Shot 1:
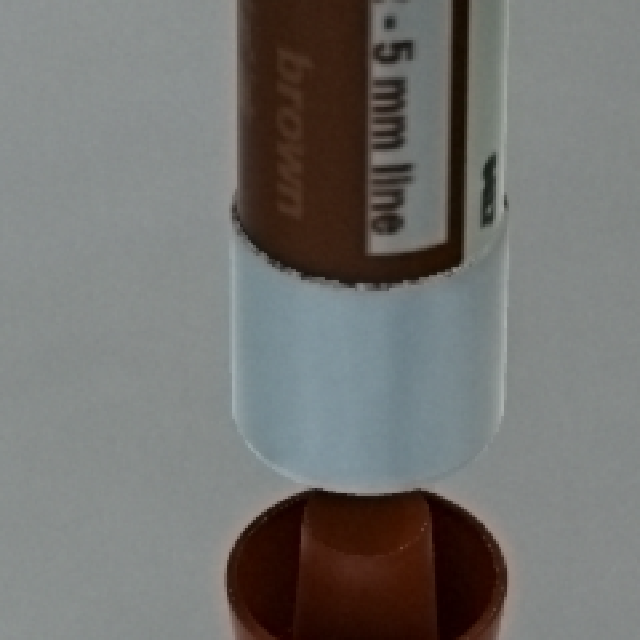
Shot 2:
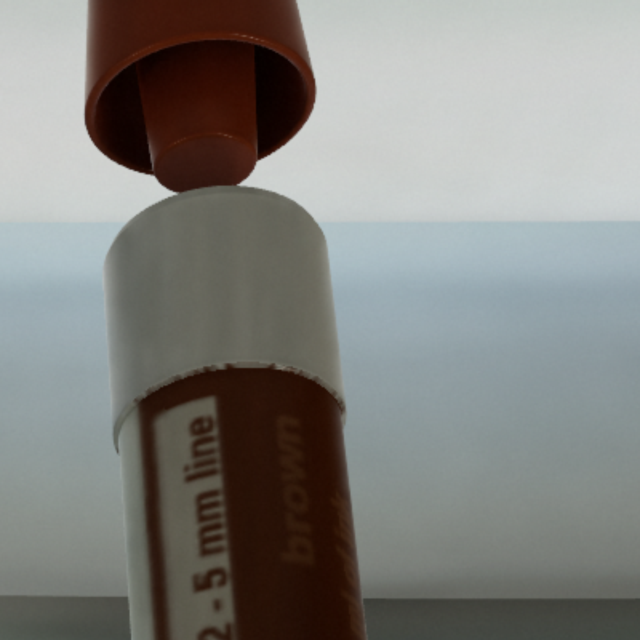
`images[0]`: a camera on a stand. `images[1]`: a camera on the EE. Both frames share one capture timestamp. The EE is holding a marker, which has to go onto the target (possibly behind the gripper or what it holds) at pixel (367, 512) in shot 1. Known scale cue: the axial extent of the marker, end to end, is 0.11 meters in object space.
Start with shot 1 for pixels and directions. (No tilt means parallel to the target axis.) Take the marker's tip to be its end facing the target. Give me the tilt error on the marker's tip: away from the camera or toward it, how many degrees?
Toward the camera, 5°

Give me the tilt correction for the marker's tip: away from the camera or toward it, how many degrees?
Away from the camera, 5°

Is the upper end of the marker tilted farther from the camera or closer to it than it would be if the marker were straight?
farther
